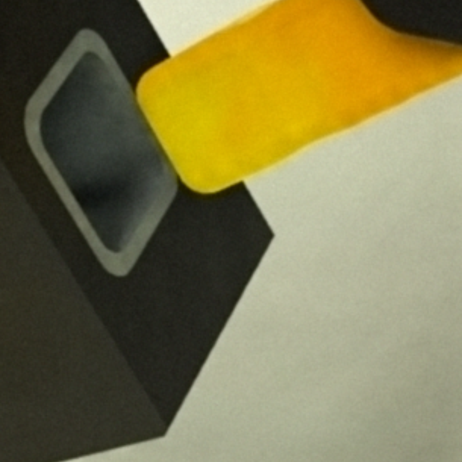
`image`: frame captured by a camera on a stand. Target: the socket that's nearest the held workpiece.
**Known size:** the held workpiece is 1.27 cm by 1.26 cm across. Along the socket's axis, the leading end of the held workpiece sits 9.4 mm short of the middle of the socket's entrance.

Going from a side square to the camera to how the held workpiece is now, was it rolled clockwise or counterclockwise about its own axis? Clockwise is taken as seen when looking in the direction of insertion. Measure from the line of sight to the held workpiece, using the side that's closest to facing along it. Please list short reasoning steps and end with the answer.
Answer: Across its leading end, its midline runs from [153, 72] to [213, 180]
Square to the camera, that would run from [155, 71] to [211, 181]
So it's rolled about 3° counterclockwise
Final answer: counterclockwise
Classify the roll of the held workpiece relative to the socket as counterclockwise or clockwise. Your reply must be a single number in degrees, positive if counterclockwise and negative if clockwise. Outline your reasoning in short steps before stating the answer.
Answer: Across its leading end, its midline runs from [153, 72] to [213, 180]
Matched to the socket, that would run from [145, 79] to [221, 173]
So it's rolled about 15° clockwise
Final answer: -15
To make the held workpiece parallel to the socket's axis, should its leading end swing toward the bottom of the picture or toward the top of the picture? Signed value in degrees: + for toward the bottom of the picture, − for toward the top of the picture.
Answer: -7
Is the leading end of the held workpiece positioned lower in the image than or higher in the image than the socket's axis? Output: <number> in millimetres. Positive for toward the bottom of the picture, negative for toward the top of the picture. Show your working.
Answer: Leading end at [183, 126], socket at [103, 151]
Gap along the axis ≈ 9.4 mm
Pushed straight in, it lands at [100, 153]
Its miss has a component of 1.1 px toward the bottom of the picture
Scale that way ≈ 10.76 px/mm
Offset = 1.1 / 10.76 = 0.1 mm
Final answer: 0.1
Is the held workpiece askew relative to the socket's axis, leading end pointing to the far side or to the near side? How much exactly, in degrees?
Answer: 11° to the far side
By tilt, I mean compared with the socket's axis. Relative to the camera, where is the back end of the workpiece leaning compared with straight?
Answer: Toward the camera
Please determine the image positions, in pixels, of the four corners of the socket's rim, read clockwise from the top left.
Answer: [91, 41], [170, 174], [115, 264], [30, 127]
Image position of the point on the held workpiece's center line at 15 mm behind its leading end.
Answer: [298, 67]
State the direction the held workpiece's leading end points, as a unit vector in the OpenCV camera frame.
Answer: [-0.62, 0.28, 0.73]
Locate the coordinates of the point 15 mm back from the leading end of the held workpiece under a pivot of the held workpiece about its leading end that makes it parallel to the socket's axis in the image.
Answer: [323, 80]
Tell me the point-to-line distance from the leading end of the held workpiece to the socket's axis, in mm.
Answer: 0.6
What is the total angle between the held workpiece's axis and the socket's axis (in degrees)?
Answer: 13
